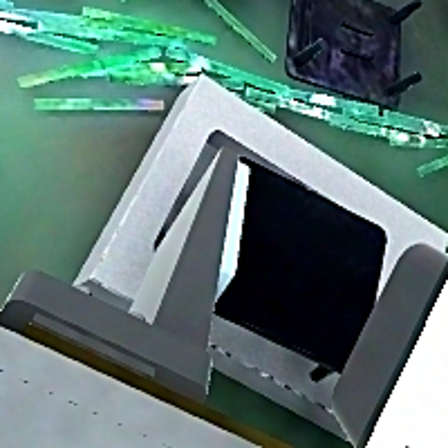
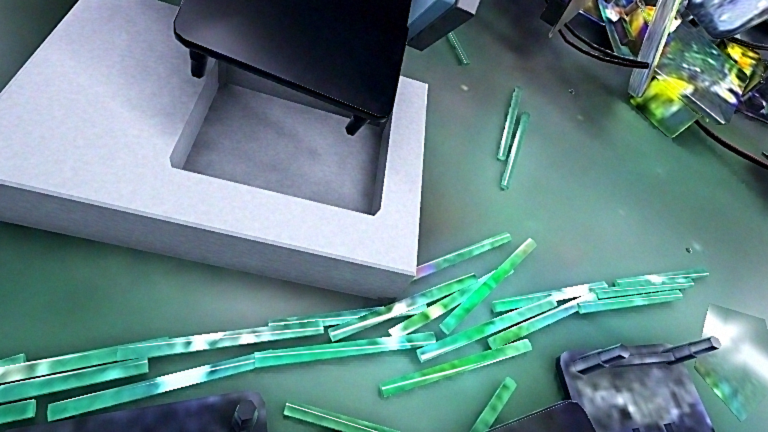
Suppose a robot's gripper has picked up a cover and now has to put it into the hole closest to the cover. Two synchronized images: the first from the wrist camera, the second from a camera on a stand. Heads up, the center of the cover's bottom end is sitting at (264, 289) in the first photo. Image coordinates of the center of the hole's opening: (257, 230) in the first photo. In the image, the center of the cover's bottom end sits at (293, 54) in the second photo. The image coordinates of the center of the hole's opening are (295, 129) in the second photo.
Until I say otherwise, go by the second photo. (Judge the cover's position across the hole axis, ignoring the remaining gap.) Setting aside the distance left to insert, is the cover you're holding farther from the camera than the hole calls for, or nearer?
Farther

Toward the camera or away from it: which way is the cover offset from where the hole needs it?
Away

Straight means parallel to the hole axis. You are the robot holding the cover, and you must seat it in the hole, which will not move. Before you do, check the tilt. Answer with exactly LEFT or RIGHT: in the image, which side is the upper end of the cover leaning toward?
RIGHT

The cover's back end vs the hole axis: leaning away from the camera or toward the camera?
Toward

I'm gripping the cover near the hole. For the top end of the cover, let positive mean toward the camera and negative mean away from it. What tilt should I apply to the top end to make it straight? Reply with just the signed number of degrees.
-14

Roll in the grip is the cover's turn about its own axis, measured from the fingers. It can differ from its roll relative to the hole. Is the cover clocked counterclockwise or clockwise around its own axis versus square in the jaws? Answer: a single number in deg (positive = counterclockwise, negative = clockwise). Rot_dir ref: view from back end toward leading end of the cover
-1
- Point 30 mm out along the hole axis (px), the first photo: (315, 203)
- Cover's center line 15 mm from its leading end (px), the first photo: (289, 262)
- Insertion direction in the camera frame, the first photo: [-0.50, 0.39, 0.77]
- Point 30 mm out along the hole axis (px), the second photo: (315, 20)
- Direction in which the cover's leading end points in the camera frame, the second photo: [-0.40, 0.27, 0.88]
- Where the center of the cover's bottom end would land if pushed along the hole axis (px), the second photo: (290, 80)
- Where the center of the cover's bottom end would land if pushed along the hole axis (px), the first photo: (249, 294)

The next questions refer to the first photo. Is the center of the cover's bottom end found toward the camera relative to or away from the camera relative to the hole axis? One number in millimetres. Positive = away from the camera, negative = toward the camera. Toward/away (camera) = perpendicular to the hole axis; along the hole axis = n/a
-8.3

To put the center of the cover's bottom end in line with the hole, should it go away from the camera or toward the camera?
Away
